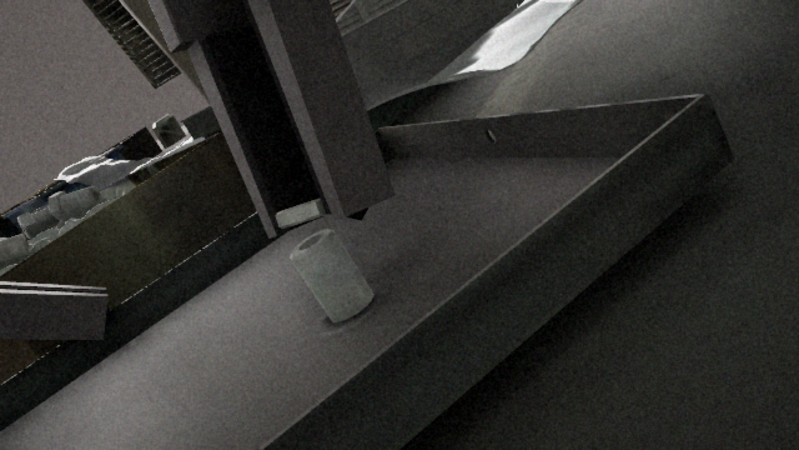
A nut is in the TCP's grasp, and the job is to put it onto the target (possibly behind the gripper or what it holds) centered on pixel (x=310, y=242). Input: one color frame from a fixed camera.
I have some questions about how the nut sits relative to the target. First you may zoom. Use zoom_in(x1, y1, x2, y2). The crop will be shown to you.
zoom_in(280, 150, 410, 280)
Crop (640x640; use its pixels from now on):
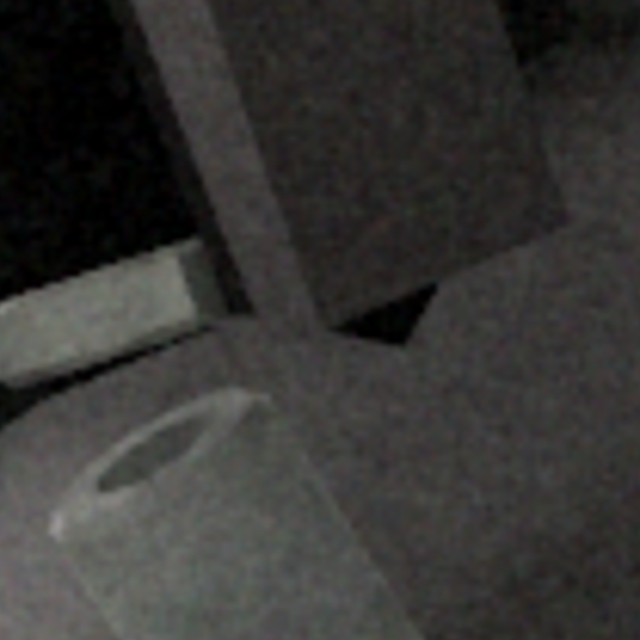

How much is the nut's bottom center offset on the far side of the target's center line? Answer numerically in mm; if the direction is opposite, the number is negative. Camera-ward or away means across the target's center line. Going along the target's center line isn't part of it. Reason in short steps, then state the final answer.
Bottom at (197, 330), target at (153, 453)
Gap along the axis ≈ 3.1 mm
Pushed straight on, it lands at (234, 389)
Its miss has a component of 10.3 px away from the camera
Scale that way ≈ 5.86 px/mm
Offset = 10.3 / 5.86 = 1.8 mm
So: 1.8

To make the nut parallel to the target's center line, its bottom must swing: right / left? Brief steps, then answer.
Bottom at (197, 330)
10 mm back along its center line: (125, 110)
If it were straight, that would be at (74, 136)
The difference has a component of 57.3 px right
At about 23.41 px/mm, that's 57.3 / 23.41 = 2.4 mm
Its top leans asin(2.4 / 10) = 14° that way, so its bottom points left
So: right

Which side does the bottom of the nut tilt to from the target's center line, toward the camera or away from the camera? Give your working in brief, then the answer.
If it were straight, the nut would be seen about 77° from end-on
It's seen about 90° from end-on
Its top leans 90 - 77 = 13° away from the camera, so its bottom points toward the camera
So: toward
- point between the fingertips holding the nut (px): (232, 315)
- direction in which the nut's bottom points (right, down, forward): [0.31, 0.95, 0.04]
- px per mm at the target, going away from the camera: 5.9
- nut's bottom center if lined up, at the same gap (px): (114, 393)
